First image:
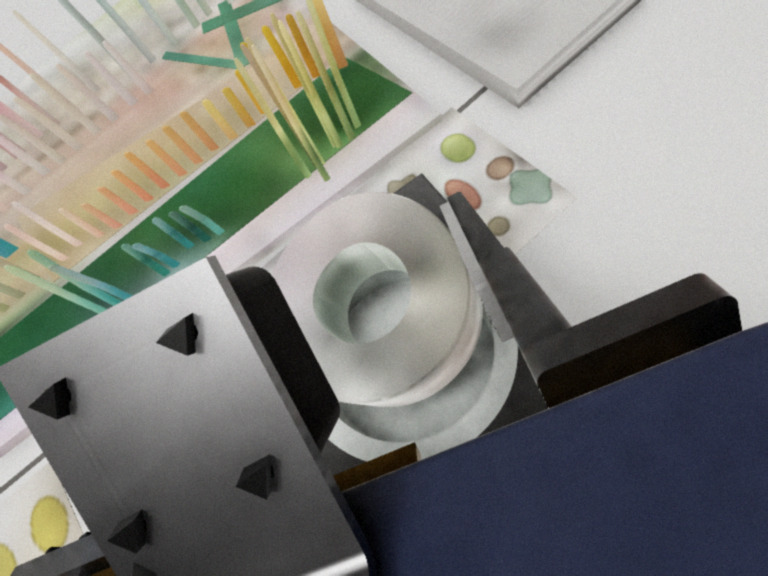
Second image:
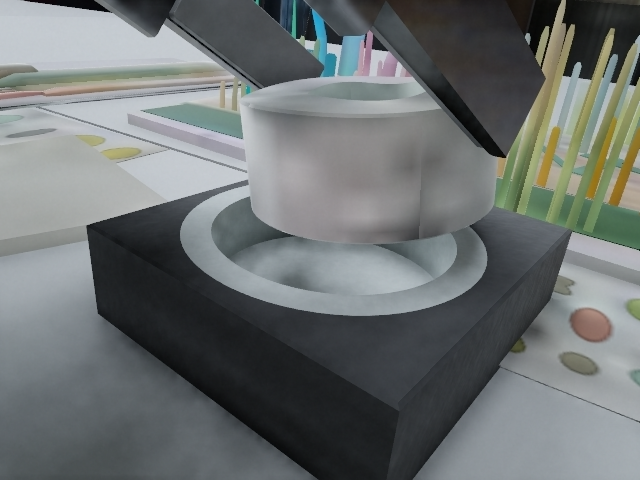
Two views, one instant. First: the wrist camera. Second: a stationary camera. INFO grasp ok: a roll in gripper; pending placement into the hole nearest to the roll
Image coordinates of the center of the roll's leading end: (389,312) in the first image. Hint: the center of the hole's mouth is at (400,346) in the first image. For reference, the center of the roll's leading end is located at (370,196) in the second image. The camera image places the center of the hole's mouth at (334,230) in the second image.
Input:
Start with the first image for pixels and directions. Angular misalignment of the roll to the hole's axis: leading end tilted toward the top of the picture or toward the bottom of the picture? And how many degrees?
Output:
Up, 6.5 deg
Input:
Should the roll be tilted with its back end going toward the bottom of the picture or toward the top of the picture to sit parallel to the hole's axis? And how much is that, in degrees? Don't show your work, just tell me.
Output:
Up, 6.5 deg
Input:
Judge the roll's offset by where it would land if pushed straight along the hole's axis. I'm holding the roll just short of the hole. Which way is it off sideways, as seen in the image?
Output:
Left.
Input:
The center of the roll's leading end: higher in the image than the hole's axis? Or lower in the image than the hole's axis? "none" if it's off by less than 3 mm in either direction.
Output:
Higher
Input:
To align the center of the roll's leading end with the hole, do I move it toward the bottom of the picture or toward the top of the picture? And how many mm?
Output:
Down, 10 mm
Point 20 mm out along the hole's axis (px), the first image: (387,330)
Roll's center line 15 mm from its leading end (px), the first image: (375,302)
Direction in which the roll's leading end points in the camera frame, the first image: [0.31, 0.25, 0.92]
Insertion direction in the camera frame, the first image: [0.24, 0.37, 0.90]
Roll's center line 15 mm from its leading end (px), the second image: (369,143)
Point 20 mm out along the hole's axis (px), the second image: (341,160)
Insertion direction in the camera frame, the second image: [-0.08, 0.90, 0.43]
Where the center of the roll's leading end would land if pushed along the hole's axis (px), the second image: (366,225)
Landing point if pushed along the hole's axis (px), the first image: (394,320)
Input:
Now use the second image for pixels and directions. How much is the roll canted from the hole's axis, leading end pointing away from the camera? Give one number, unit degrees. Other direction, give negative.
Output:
-1.3
